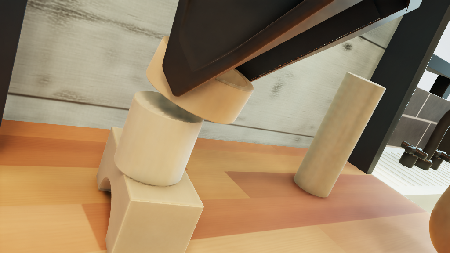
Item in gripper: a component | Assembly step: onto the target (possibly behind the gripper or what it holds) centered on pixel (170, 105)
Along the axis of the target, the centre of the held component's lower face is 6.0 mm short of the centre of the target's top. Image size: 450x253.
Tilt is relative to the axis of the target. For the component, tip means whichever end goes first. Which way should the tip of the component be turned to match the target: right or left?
Right

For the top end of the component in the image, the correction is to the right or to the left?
left

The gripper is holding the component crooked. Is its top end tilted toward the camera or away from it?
toward

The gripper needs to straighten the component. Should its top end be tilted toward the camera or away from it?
away

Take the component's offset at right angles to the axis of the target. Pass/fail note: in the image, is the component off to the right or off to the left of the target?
Off to the right

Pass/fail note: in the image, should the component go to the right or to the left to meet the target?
To the left

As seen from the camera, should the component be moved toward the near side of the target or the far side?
near

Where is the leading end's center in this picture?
[191, 95]

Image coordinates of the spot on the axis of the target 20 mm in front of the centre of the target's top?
[187, 57]

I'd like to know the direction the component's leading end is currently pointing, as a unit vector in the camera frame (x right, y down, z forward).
[-0.50, 0.81, 0.32]

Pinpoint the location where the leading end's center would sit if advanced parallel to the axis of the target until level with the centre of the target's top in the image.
[186, 108]
